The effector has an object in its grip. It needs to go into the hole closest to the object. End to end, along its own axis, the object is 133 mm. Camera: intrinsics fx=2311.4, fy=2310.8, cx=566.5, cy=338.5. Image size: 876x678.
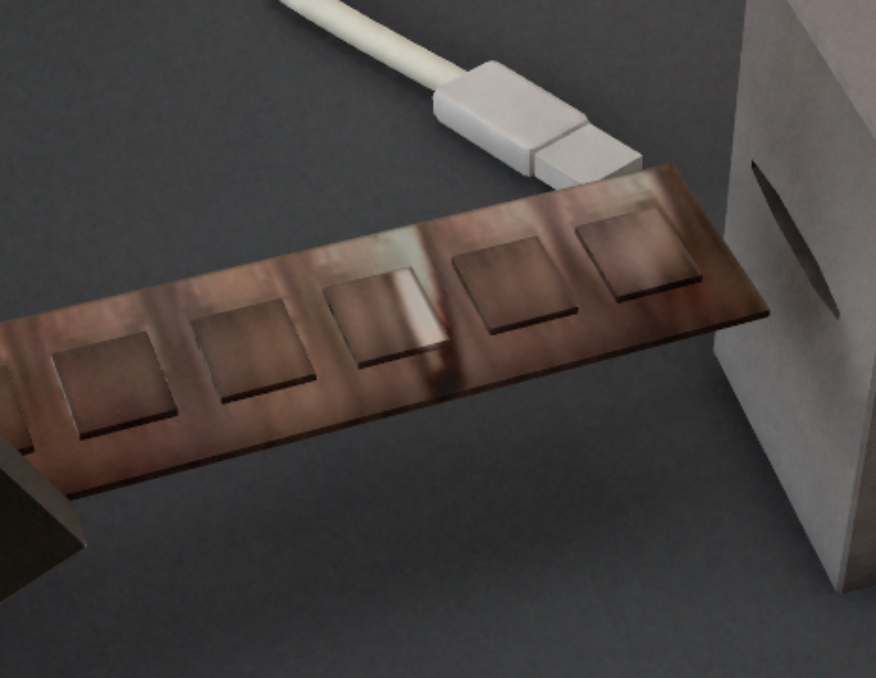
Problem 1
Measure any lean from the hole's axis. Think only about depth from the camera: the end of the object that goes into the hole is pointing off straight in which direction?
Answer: Away from the camera
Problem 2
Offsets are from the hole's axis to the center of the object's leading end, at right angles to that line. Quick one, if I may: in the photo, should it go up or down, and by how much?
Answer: Down, 1.9 mm
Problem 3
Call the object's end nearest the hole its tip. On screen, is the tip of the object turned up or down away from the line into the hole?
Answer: up
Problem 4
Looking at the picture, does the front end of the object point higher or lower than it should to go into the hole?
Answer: higher
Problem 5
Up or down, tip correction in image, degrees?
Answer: Down 2°
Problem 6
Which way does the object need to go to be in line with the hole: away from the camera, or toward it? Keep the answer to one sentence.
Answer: It needs to go away from the camera.
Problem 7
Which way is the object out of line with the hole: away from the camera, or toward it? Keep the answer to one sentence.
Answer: It is out of line toward the camera.
